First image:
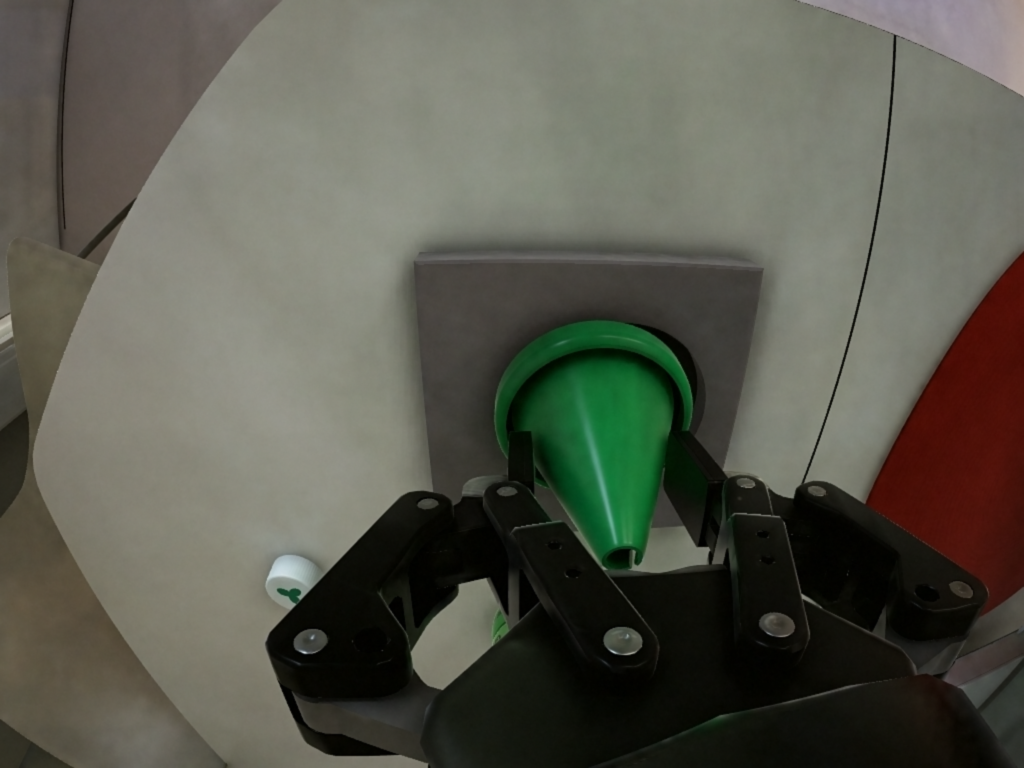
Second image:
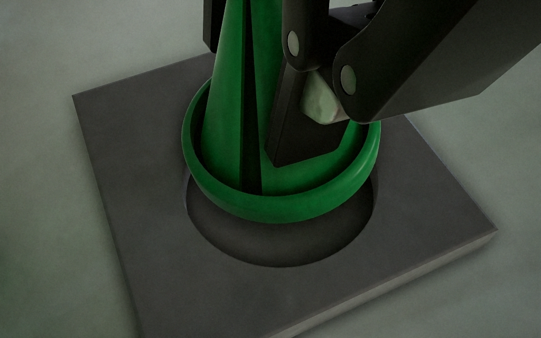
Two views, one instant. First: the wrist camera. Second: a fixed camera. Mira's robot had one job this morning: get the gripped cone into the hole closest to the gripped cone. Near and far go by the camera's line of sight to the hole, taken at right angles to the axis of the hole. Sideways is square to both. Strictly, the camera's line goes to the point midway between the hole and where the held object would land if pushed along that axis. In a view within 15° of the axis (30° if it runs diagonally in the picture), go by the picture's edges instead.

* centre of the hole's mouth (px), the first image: (616, 411)
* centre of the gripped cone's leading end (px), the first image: (592, 407)
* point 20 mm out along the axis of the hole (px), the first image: (627, 440)
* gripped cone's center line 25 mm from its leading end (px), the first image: (601, 452)
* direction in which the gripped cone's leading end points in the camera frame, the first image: [0.00, -0.55, 0.84]
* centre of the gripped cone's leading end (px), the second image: (281, 137)
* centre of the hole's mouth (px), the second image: (279, 174)
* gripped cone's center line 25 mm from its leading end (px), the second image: (273, 91)
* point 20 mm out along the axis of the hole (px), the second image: (279, 141)
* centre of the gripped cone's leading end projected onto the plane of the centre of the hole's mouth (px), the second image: (281, 147)
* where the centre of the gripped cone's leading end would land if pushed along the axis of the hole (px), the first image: (590, 398)

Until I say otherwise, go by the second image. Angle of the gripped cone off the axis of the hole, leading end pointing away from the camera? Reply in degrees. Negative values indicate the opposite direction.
2

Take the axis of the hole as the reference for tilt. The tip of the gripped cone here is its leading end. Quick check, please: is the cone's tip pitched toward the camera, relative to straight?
No

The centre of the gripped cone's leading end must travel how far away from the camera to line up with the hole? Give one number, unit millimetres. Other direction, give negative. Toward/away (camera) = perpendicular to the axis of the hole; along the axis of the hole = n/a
-12.1

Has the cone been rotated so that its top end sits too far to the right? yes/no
no

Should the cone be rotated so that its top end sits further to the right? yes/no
yes
